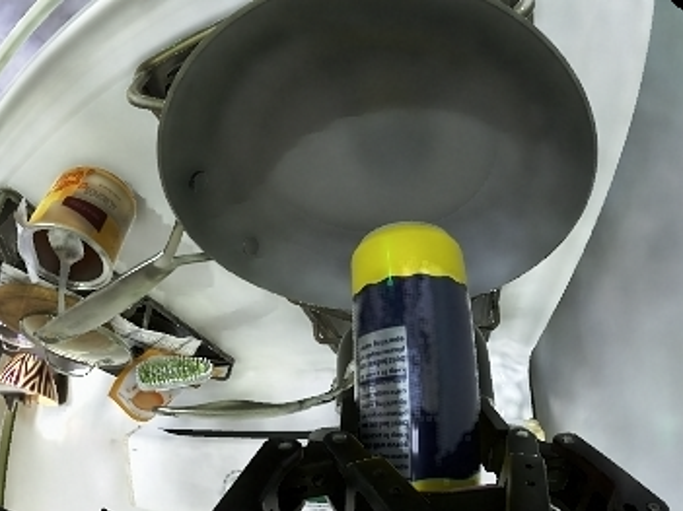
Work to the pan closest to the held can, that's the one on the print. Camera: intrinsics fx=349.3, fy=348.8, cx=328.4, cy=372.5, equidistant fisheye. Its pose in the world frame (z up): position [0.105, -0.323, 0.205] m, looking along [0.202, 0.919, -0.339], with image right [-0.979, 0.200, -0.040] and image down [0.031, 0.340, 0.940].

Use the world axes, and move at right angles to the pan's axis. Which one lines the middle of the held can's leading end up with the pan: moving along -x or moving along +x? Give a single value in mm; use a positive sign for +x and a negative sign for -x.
9
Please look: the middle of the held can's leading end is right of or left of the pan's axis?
Right
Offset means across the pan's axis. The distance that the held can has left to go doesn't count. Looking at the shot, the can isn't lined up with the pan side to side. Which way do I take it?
Left
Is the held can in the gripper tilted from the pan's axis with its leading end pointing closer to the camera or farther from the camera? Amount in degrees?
Closer, 10°
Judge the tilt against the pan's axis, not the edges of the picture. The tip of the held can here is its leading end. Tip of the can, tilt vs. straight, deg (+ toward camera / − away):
10°
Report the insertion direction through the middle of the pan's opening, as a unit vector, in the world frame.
[0.00, 0.00, -1.00]
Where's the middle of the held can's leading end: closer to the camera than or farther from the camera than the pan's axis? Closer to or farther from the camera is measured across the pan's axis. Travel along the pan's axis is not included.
Farther
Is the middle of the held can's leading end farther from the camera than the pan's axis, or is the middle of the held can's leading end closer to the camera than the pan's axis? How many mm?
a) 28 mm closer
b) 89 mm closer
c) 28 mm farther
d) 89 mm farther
c
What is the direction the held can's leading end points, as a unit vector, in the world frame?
[0.01, -0.17, -0.99]
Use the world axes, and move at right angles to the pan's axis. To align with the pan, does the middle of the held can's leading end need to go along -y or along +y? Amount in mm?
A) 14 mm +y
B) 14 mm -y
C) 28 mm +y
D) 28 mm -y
D
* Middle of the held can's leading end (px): (405, 246)
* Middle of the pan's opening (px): (383, 203)
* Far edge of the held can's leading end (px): (406, 267)
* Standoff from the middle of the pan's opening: 4 mm
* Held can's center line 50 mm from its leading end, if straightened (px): (413, 332)
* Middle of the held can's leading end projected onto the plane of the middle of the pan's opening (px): (405, 241)
